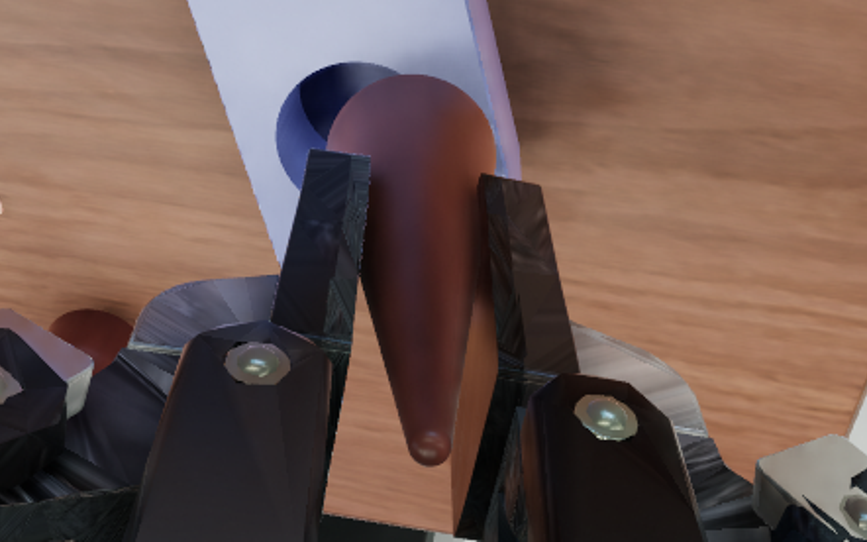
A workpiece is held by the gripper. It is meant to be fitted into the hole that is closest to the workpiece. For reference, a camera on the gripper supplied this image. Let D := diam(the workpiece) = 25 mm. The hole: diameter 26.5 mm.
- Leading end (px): x=411, y=157
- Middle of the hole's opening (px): x=359, y=142
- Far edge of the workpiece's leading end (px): x=393, y=236
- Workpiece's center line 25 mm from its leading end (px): x=415, y=216
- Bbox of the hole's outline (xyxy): [275, 61, 444, 217]
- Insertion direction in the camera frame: [0.10, -0.42, 0.90]
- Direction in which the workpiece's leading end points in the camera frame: [0.00, -0.28, 0.96]
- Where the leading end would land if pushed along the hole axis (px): x=415, y=134
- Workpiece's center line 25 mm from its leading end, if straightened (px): x=395, y=245
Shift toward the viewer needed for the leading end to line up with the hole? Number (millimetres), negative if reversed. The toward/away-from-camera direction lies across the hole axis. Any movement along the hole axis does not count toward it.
-3.5
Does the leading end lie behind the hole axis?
No
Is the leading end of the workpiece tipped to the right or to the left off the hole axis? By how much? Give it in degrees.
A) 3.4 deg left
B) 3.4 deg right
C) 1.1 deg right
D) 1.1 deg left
A
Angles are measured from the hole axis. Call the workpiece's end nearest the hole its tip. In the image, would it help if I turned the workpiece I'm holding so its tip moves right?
Yes
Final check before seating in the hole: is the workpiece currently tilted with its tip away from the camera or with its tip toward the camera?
It is tilted with its tip 10.2° away from the camera.
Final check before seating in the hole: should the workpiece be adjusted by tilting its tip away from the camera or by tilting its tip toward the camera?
It should be adjusted by tilting its tip 10.2° toward the camera.
